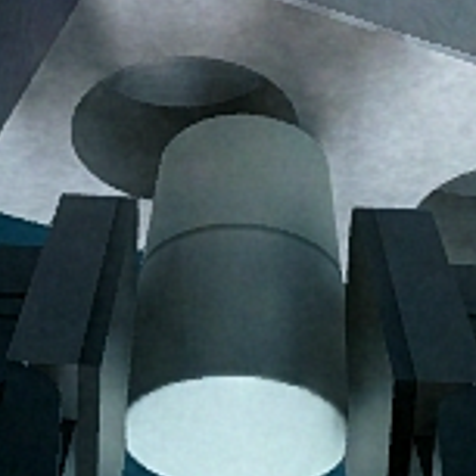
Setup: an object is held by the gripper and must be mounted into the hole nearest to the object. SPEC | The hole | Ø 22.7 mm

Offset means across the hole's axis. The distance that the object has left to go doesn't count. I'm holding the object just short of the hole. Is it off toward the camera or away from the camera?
It's off away from the camera.

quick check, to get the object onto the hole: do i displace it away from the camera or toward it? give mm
toward the camera, 1.9 mm

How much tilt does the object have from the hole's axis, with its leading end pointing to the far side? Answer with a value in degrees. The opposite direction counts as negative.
-0.7

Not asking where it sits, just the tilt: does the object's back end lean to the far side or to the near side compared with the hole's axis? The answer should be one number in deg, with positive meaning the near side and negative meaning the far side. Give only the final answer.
-0.7

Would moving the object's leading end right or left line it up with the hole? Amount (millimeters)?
Left, 5.9 mm

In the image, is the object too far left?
No

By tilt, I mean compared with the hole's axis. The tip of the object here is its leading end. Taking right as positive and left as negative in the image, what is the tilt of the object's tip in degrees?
3.4°

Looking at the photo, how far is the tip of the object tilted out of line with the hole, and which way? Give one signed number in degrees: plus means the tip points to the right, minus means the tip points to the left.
3.4°
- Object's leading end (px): [244, 166]
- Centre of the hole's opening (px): [184, 133]
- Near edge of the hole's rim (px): [181, 56]
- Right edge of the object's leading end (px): [330, 168]
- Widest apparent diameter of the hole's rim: 228 px
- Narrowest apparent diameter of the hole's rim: 147 px
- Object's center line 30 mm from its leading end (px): [235, 438]
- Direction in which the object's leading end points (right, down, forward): [0.04, -0.72, 0.69]
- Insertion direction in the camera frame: [-0.02, -0.71, 0.70]
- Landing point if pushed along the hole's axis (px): [244, 144]
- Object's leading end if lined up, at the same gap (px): [184, 155]
